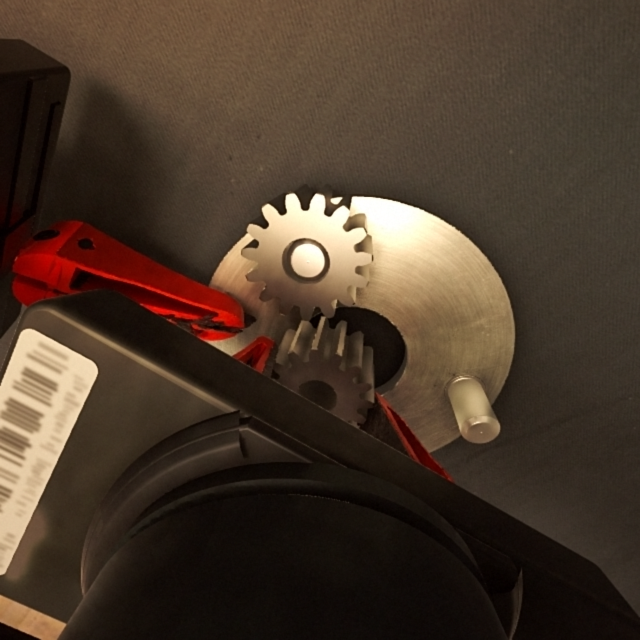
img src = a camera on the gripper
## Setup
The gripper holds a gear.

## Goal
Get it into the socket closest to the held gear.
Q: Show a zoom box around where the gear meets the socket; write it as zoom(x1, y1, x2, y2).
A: zoom(170, 210, 450, 490)
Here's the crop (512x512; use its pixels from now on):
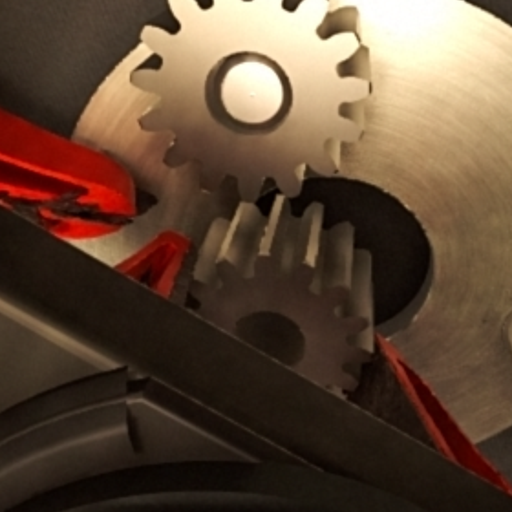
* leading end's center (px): x=284, y=273
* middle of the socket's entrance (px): x=327, y=271
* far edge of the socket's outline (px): x=315, y=351
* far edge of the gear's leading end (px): x=276, y=343
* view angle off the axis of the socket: 33°
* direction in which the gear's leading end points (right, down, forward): [0.14, -0.44, 0.88]
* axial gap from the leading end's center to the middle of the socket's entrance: 4 mm
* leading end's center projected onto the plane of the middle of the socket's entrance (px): x=285, y=264
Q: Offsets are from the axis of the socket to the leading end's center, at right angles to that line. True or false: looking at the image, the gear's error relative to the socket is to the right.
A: False
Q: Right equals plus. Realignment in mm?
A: 10 mm
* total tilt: 1°
